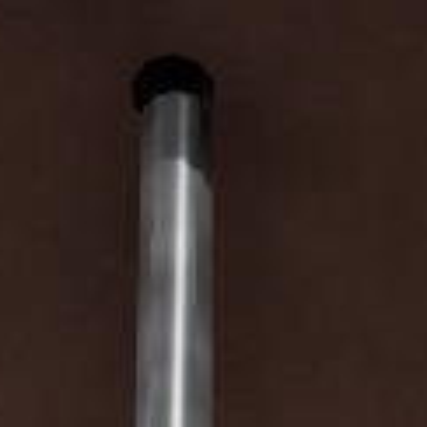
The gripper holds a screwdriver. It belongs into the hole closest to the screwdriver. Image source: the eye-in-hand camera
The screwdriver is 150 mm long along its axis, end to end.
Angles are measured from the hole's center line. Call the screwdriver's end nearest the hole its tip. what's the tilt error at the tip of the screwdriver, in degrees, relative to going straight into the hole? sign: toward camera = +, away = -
+11°
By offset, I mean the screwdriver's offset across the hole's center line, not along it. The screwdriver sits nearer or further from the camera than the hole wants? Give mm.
Further, 0.8 mm.
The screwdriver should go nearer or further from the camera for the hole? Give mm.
Nearer, 0.8 mm.
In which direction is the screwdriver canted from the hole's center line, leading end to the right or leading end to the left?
Left
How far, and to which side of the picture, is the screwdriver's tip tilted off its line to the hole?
3° to the left
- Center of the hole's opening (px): (173, 93)
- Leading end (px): (177, 114)
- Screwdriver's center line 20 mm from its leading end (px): (175, 328)
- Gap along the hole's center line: 1.3 mm
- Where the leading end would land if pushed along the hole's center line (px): (178, 104)
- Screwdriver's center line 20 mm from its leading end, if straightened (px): (161, 284)
